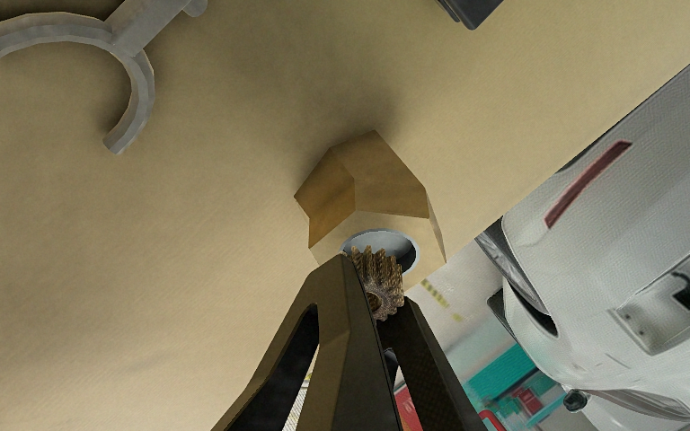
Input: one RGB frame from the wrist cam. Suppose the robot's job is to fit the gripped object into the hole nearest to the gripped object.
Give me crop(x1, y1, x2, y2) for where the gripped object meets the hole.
crop(260, 150, 470, 360)
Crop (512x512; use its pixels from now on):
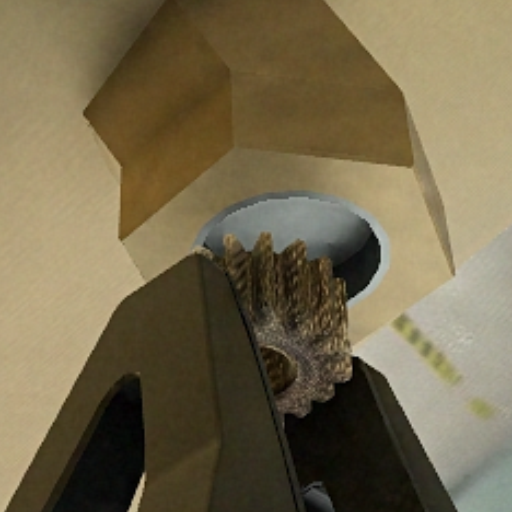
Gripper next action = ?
Swing the gripped object's tail end 5° further from the camera, pivoting on its leading end. Shift the gripped object 4.5 mm to the right and 3.5 mm further from the camera. Then push it straight in.
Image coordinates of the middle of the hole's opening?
(289, 259)
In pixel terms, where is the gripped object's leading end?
(253, 299)
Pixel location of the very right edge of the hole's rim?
(381, 254)
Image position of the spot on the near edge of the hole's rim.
(287, 197)
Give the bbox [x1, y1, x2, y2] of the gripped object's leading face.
[161, 232, 345, 361]
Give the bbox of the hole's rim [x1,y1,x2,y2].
[198, 197, 380, 317]
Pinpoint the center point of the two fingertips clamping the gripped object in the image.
(250, 338)
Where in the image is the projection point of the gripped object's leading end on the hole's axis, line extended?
(293, 316)
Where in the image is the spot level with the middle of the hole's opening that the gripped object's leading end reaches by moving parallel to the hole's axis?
(251, 242)
